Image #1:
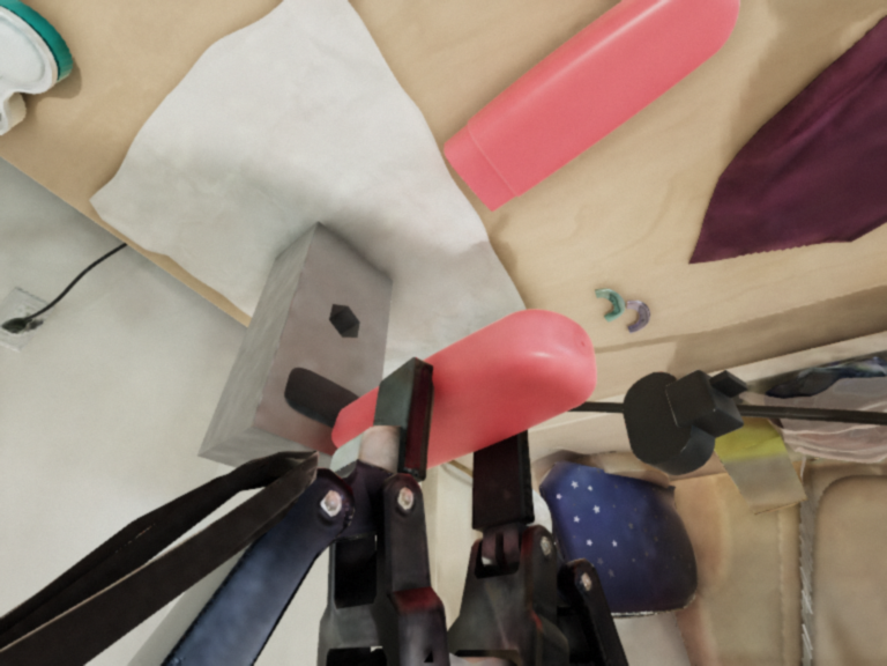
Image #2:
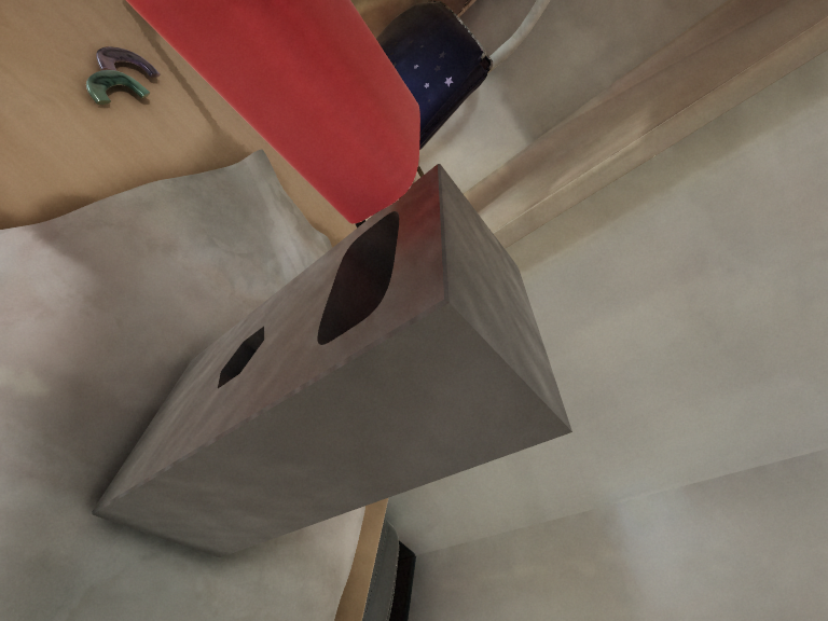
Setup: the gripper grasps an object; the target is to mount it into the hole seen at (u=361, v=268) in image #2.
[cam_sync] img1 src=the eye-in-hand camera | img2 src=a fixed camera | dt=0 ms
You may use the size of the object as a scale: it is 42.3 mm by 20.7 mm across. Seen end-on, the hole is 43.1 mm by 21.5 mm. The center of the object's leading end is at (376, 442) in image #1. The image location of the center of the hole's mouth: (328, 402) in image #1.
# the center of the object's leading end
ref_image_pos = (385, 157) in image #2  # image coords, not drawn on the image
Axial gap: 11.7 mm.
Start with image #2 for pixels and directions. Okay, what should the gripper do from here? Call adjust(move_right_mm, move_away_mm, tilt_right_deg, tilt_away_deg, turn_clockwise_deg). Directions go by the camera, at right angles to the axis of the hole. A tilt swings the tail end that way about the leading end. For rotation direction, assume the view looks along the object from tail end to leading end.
adjust(-21.9, -13.0, 0, 12, -7)
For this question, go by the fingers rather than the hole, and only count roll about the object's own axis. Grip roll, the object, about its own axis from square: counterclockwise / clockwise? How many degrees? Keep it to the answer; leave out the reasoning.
Clockwise, 4°
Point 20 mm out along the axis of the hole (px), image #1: (358, 387)
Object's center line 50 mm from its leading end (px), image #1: (450, 406)
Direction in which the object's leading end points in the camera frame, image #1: [-0.63, 0.43, 0.64]
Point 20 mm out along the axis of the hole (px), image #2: (294, 204)
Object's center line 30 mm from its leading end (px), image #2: (287, 36)
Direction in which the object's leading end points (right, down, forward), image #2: [0.57, 0.51, 0.65]
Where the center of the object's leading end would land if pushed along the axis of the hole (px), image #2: (415, 193)
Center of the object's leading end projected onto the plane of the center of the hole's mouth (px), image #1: (359, 449)
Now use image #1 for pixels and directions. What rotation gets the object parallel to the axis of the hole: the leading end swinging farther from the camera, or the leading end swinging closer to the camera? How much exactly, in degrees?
Closer, 12°
